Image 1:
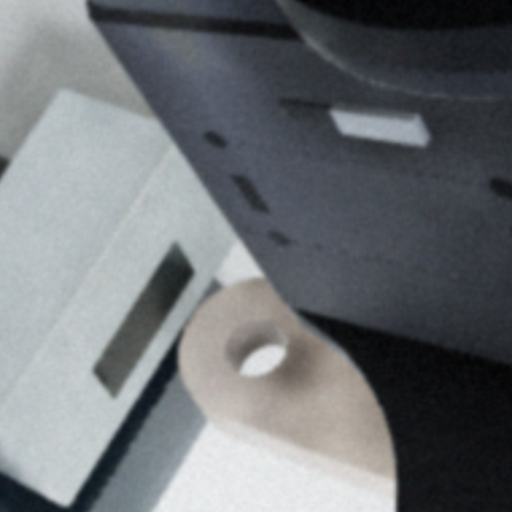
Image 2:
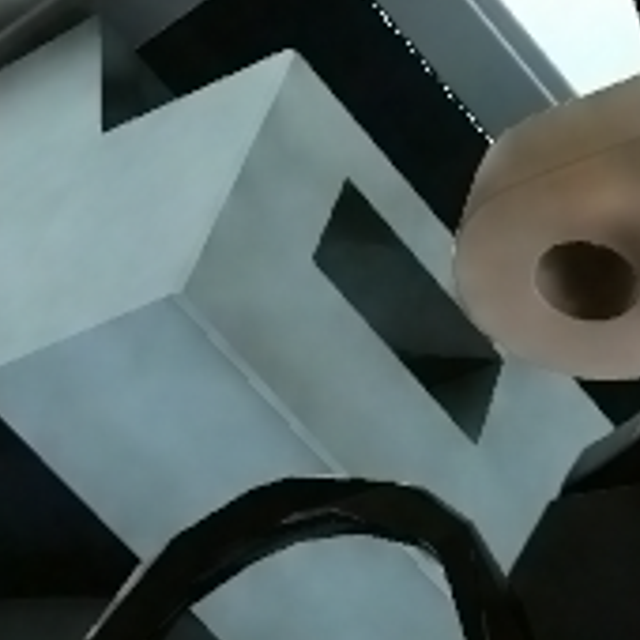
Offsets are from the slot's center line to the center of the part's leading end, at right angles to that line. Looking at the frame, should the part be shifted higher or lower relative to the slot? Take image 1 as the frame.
Lower
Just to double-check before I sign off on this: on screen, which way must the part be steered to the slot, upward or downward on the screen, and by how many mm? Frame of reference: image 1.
Downward, 1.3 mm
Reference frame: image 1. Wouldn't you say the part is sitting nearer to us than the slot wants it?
Yes
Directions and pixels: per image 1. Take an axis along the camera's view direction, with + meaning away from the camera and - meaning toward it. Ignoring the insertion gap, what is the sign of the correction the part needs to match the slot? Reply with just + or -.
+
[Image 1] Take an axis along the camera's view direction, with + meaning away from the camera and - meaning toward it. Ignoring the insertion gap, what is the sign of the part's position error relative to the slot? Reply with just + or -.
-
